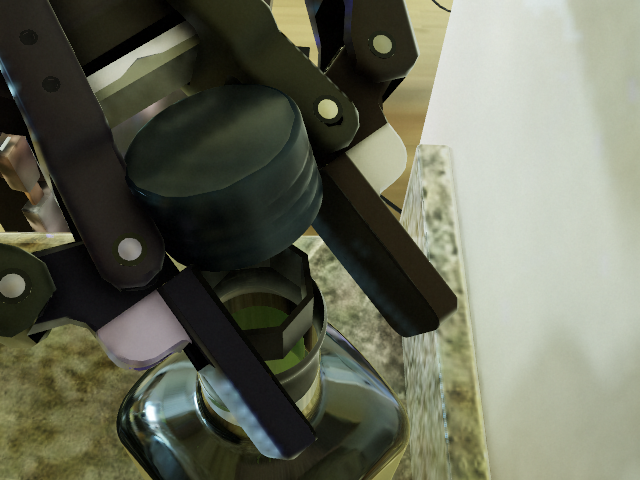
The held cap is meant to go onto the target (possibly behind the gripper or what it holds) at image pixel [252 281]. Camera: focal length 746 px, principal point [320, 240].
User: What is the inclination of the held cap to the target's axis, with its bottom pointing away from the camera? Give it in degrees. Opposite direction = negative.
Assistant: -15
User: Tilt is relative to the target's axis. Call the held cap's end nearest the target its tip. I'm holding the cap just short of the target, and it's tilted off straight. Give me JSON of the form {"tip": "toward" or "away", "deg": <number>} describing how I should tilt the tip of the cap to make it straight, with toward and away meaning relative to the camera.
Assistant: {"tip": "away", "deg": 15}
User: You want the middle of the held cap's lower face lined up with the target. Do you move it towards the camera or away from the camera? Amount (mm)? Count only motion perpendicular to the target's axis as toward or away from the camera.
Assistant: Towards, 3.4 mm
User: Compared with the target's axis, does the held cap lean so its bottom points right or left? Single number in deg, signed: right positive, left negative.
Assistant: 14
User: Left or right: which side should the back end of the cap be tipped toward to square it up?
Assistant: Right
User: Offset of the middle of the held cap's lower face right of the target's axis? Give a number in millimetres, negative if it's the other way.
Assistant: -1.1
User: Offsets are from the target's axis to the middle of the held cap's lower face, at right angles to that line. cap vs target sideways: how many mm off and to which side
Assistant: 1.1 mm, left
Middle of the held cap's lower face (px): [240, 208]
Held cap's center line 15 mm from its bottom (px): [214, 146]
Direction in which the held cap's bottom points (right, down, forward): [0.24, 0.69, 0.68]
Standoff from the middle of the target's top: 22.8 mm
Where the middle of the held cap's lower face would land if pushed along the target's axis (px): [246, 267]
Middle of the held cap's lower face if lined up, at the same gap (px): [247, 222]
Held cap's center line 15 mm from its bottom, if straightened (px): [235, 158]
